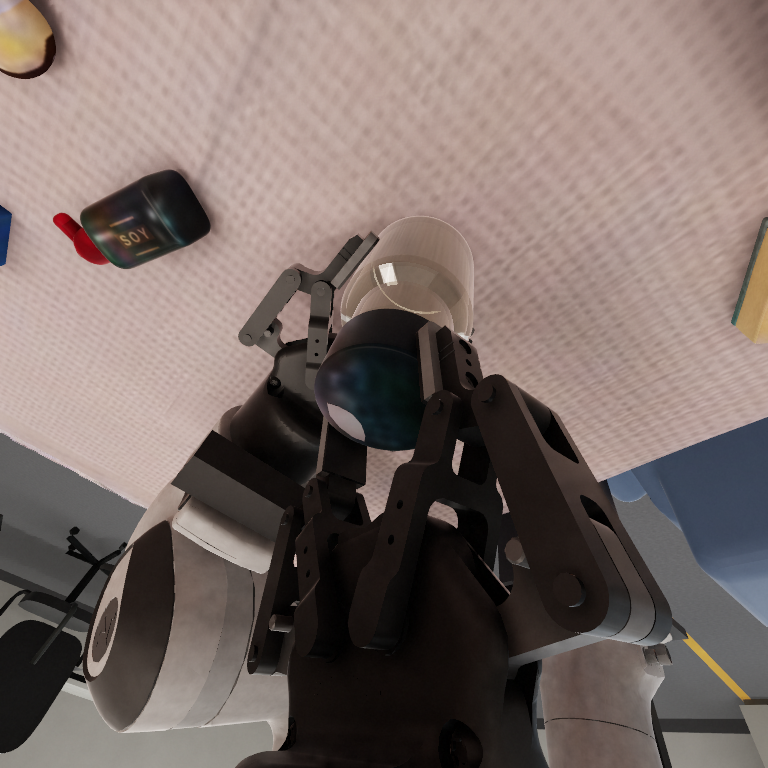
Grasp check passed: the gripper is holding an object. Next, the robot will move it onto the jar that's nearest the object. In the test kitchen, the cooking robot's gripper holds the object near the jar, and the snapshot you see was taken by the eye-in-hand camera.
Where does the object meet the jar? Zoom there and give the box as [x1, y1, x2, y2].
[300, 290, 510, 500]
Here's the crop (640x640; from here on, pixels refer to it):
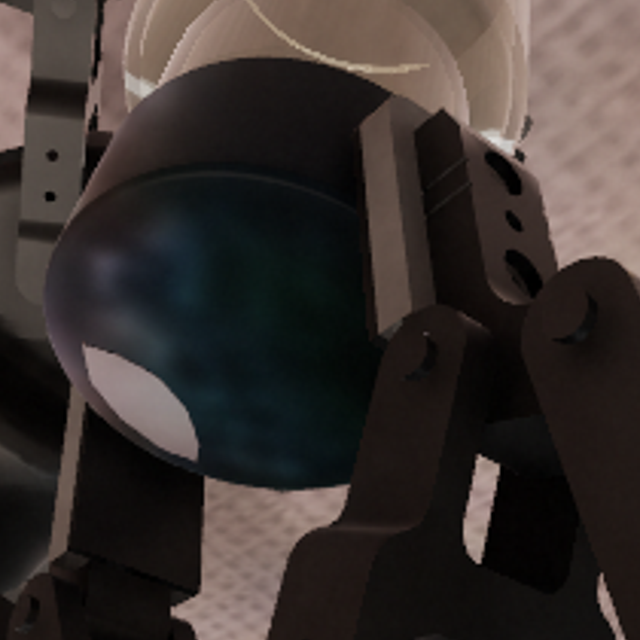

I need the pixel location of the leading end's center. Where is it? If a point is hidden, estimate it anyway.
[285, 227]

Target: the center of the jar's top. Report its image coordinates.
[289, 200]

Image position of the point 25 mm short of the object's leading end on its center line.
[253, 334]

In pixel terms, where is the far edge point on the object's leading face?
[247, 358]

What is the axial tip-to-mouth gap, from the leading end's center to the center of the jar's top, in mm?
11 mm

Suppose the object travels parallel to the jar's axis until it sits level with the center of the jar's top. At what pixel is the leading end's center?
[296, 189]

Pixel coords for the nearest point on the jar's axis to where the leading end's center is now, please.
[278, 238]

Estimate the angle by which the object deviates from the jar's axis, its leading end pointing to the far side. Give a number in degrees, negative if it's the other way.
-0.8

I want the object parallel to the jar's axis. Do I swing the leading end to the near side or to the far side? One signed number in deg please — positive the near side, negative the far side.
-0.8

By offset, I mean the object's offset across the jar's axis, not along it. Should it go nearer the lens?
No

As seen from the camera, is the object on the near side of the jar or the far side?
near
